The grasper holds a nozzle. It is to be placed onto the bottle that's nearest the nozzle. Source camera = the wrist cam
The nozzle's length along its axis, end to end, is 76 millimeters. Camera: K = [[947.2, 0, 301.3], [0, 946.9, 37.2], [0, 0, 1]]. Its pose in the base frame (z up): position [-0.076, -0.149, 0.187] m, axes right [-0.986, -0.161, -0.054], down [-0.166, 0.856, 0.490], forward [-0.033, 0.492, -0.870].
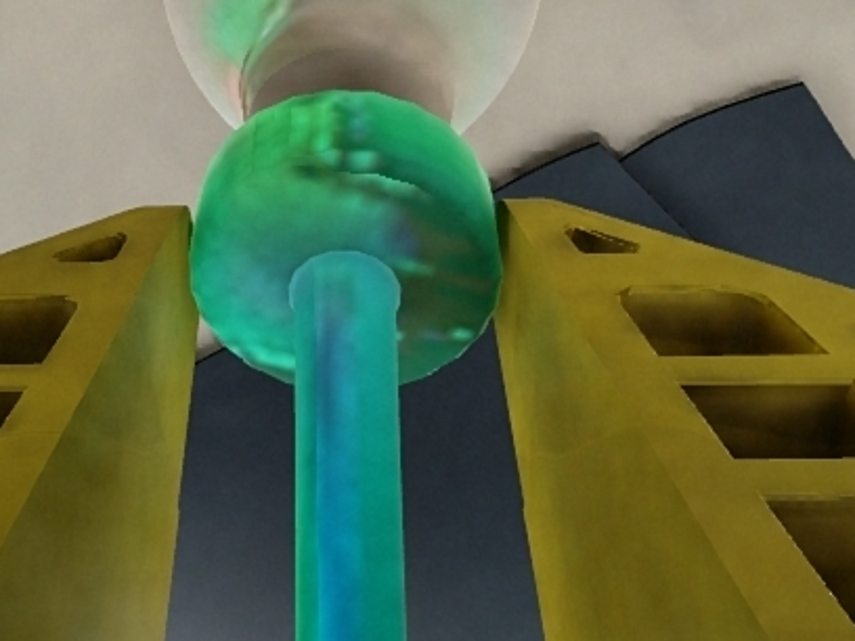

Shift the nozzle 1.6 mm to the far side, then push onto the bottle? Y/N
No. That move goes the wrong way. Shift the nozzle 1.6 mm to the near side. Then push it straight on.
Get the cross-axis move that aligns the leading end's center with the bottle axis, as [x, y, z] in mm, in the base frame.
[0.3, -1.6, 0.0]
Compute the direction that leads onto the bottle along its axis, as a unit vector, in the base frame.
[0.00, 0.00, -1.00]
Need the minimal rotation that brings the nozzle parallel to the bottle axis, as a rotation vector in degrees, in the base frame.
[-1, 0, 0]
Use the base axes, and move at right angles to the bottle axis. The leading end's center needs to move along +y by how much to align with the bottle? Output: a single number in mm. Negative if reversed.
-1.6
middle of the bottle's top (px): (346, 135)
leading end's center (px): (345, 210)
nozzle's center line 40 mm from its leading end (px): (343, 557)
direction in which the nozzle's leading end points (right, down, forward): [0.04, -0.47, 0.88]
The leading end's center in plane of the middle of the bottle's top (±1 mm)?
no
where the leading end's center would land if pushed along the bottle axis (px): (346, 146)
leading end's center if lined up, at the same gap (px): (344, 199)
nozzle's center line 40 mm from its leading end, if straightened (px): (337, 565)
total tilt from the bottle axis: 2 degrees
